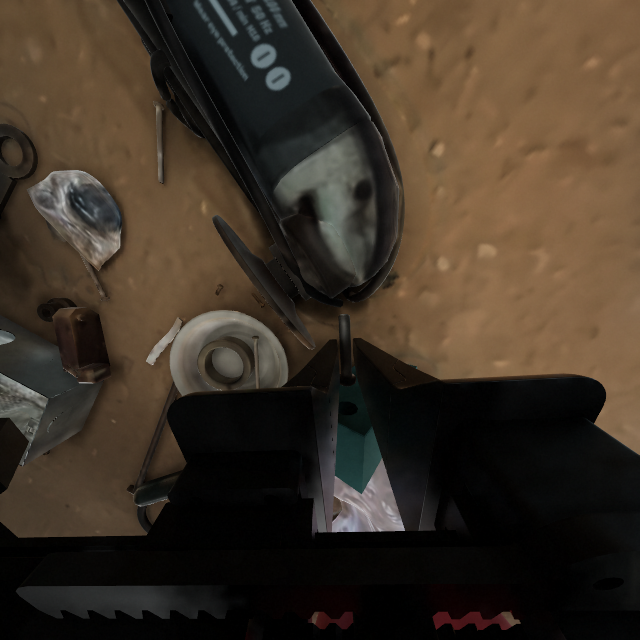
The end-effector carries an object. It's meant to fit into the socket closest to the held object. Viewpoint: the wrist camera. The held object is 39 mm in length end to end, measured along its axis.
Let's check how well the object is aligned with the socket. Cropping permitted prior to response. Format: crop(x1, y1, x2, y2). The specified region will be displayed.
crop(300, 310, 420, 430)
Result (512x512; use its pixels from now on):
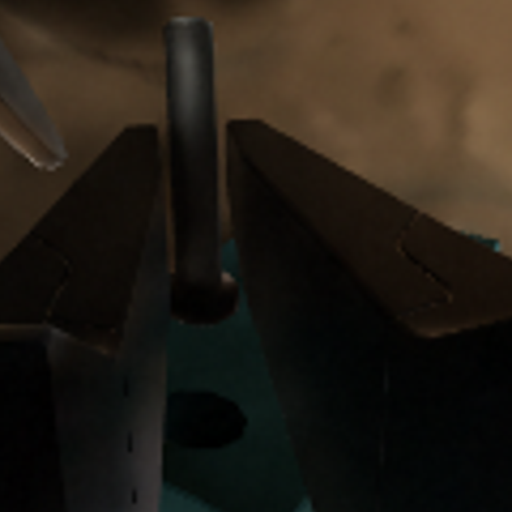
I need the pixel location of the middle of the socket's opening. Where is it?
(198, 418)
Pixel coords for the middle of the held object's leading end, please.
(200, 315)
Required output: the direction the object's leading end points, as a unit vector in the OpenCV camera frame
[0.06, 0.98, 0.20]
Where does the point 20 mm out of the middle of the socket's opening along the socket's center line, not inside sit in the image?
(202, 278)
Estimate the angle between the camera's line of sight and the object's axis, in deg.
61°
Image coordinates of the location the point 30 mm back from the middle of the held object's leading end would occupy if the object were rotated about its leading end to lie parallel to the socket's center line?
(207, 91)
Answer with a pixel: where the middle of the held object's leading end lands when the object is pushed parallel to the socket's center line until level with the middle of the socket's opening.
(197, 416)
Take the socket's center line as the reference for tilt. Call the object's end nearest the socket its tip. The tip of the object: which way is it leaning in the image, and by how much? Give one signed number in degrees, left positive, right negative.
-4°
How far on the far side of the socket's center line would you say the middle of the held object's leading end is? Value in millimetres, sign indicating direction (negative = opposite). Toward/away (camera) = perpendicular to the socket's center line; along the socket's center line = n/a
0.4
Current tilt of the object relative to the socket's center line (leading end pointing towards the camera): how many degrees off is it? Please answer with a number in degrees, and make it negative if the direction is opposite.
-1
